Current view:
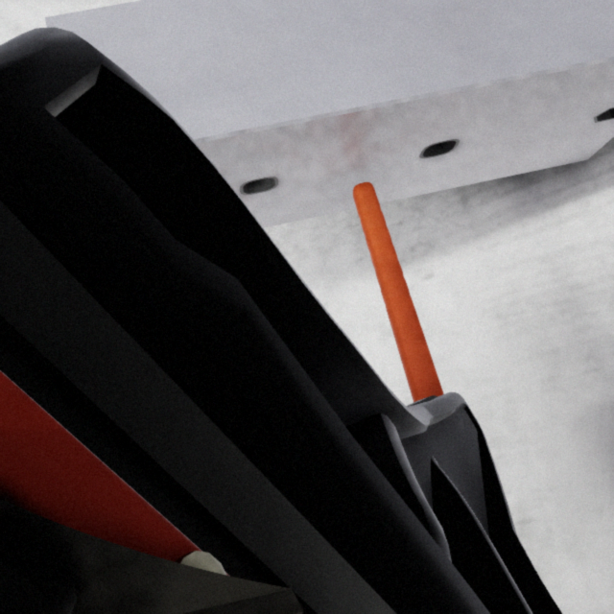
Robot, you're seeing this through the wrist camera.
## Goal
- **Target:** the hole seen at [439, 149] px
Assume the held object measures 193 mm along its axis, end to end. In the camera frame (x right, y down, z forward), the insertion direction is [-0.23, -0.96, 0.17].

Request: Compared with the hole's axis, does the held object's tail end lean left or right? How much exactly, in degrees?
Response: Right, 3.2°

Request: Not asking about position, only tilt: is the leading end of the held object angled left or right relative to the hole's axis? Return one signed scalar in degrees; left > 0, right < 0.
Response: 3.2

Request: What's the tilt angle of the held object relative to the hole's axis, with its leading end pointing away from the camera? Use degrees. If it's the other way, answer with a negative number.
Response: 6.8

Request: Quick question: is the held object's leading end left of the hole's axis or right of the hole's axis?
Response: Left

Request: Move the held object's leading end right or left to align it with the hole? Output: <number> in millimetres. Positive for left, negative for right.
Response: -18
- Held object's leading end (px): [361, 186]
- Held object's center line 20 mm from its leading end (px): [387, 268]
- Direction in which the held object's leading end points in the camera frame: [-0.25, -0.92, 0.29]

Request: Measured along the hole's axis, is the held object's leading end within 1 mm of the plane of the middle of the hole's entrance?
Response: No
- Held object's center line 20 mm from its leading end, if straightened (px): [383, 272]
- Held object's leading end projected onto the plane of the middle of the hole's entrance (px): [356, 167]
